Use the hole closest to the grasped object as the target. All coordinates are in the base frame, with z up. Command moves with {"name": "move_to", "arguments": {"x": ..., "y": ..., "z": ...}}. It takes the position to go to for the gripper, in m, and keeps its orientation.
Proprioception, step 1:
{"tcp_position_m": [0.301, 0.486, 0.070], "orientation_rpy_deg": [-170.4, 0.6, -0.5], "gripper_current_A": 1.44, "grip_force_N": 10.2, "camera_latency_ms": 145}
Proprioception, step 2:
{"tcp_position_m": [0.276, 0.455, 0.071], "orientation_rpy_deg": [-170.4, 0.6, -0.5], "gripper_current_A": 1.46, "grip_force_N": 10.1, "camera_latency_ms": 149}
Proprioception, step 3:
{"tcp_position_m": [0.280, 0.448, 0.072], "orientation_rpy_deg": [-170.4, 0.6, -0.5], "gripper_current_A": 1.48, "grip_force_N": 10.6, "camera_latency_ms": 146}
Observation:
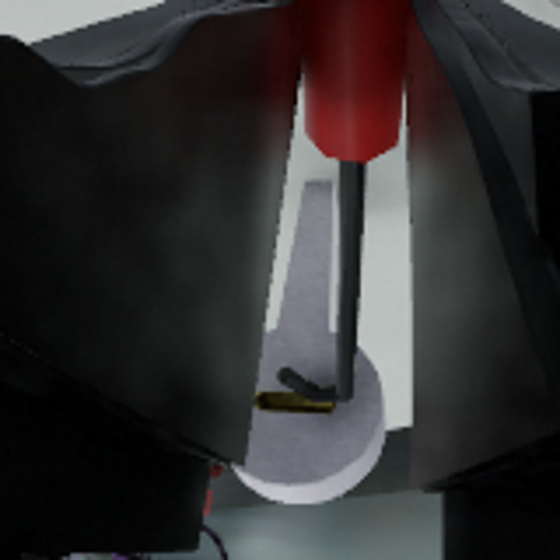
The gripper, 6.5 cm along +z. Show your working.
Now at [0.280, 0.448, 0.072]
Move by [0.000, 0.000, 0.065]
x: 0.280 + 0.000 = 0.280
y: 0.448 + 0.000 = 0.448
z: 0.072 + 0.065 = 0.137
Final answer: {"name": "move_to", "arguments": {"x": 0.280, "y": 0.448, "z": 0.137}}
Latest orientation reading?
[-170.4, 0.6, -0.5]
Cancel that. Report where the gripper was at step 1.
[0.301, 0.486, 0.070]
